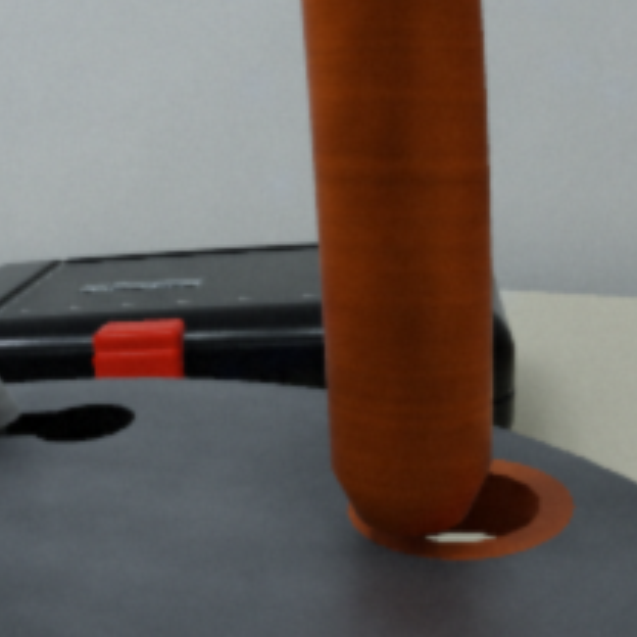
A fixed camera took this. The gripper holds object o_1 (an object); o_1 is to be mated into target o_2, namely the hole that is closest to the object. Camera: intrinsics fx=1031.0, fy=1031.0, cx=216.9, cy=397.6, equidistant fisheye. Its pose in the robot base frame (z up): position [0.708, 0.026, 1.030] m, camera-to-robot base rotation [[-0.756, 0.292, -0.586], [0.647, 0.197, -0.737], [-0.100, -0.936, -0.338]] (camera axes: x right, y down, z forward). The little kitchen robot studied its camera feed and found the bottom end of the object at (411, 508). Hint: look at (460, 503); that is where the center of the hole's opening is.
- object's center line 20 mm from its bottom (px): (405, 247)
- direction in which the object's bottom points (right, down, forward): [0.09, 0.94, 0.34]
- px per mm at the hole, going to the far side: 5.6
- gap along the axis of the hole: 1.4 mm
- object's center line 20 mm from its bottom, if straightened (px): (401, 247)
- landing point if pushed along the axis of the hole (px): (412, 525)
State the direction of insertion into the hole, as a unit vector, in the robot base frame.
[0.00, 0.00, -1.00]
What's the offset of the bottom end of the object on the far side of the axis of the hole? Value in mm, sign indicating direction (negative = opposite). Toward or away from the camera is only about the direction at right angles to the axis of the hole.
-3.4
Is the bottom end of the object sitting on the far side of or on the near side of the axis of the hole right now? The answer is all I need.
near side
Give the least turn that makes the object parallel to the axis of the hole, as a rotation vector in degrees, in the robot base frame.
[1, 0, 0]
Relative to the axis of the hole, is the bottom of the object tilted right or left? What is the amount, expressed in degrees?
left, 1°
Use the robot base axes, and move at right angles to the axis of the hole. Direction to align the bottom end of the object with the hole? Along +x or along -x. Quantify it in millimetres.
-x, 5.1 mm
